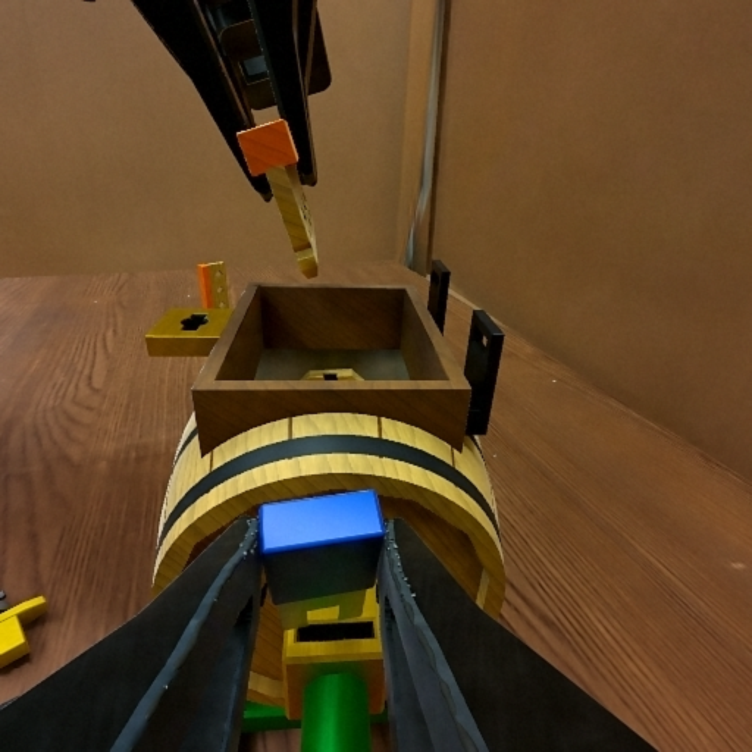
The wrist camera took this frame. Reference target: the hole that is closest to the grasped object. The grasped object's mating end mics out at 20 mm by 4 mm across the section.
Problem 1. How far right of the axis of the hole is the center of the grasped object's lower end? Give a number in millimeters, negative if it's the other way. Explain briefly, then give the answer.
Leading end at (322, 619), hole at (335, 629)
Gap along the axis ≈ 10.2 mm
Pushed straight in, it lands at (322, 644)
Its miss has a component of 13.4 px left
Scale that way ≈ 3.74 px/mm
Offset = 13.4 / 3.74 = 3.6 mm
Answer: -3.6

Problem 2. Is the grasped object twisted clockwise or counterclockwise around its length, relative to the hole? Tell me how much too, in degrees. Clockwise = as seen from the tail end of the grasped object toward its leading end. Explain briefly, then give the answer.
Across its leading end, its midline runs from (284, 626) to (358, 612)
Matched to the hole, that would run from (284, 621) to (359, 617)
So it's rolled about 7° counterclockwise
Answer: counterclockwise, 7 deg

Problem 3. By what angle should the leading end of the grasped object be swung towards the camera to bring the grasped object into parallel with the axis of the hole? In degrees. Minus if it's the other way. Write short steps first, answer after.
If it were straight, the grasped object would be seen about 36° from end-on
It's seen about 19° from end-on
Its tail end leans 36 - 19 = 17° closer to the camera, so its leading end points farther from the camera
Answer: 17

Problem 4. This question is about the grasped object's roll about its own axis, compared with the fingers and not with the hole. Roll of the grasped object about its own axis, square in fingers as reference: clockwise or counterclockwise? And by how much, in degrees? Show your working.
Across its leading end, its midline runs from (284, 626) to (358, 612)
Square in the fingers, that would run from (284, 619) to (359, 619)
So it's rolled about 10° counterclockwise
Answer: counterclockwise, 10 deg

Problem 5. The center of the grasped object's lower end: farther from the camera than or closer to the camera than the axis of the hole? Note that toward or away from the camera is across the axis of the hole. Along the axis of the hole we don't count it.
closer
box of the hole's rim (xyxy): [295, 618, 375, 641]
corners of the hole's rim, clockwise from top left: (296, 622), (374, 618), (375, 637), (295, 641)
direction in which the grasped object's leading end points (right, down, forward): [-0.08, 0.72, 0.69]
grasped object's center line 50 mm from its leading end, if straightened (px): (320, 461)
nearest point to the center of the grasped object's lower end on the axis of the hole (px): (336, 604)
